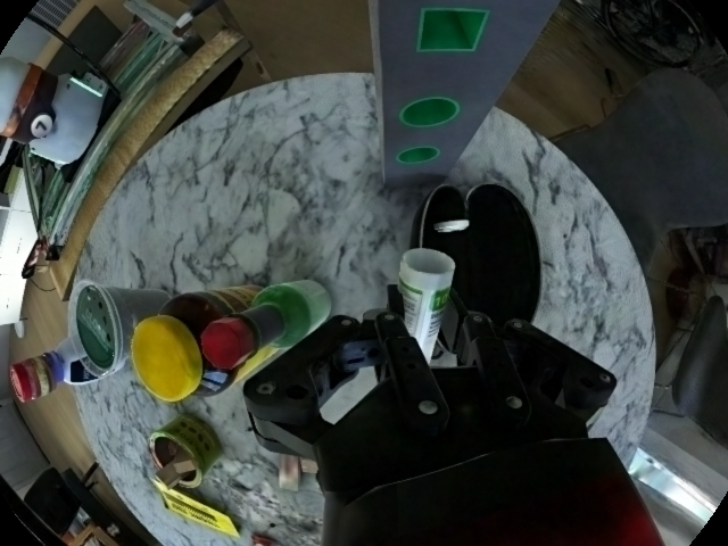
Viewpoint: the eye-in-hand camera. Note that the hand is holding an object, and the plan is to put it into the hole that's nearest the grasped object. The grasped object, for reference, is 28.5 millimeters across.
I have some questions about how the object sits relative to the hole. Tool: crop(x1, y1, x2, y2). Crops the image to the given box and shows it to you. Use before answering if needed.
crop(190, 0, 600, 410)
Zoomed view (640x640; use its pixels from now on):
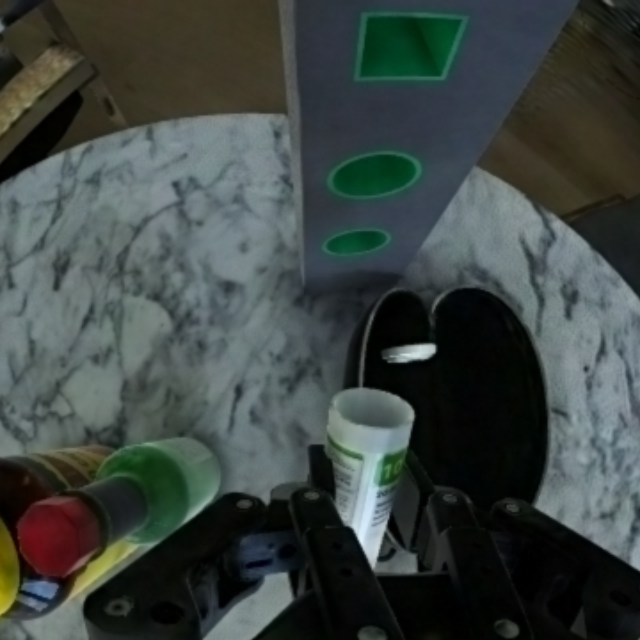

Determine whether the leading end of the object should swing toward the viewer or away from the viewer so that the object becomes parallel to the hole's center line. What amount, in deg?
away, 28°

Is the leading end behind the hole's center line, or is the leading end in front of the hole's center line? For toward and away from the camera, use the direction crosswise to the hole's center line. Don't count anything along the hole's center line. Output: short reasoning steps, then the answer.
Leading end at [373, 407], hole at [374, 176]
Gap along the axis ≈ 80.1 mm
Pushed straight in, it lands at [335, 187]
Its miss has a component of 3.3 px away from the viewer
Scale that way ≈ 1.28 px/mm
Offset = 3.3 / 1.28 = 2.6 mm
Answer: behind

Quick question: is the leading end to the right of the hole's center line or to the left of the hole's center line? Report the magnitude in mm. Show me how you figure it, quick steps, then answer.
Leading end at [373, 407], hole at [374, 176]
Gap along the axis ≈ 80.1 mm
Pushed straight in, it lands at [335, 187]
Its miss has a component of 40.8 px to the left
Scale that way ≈ 2.78 px/mm
Offset = 40.8 / 2.78 = 14.7 mm
Answer: left, 14.7 mm

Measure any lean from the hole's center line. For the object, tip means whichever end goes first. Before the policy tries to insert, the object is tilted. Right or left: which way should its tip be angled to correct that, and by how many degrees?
Left, 17 degrees

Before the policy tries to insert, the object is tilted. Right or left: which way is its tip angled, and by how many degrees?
Right, 17 degrees

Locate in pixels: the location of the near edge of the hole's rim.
[371, 155]

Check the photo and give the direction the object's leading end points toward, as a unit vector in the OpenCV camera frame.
[0.05, -0.85, -0.52]

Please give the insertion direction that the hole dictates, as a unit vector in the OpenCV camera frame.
[-0.13, -0.99, -0.01]
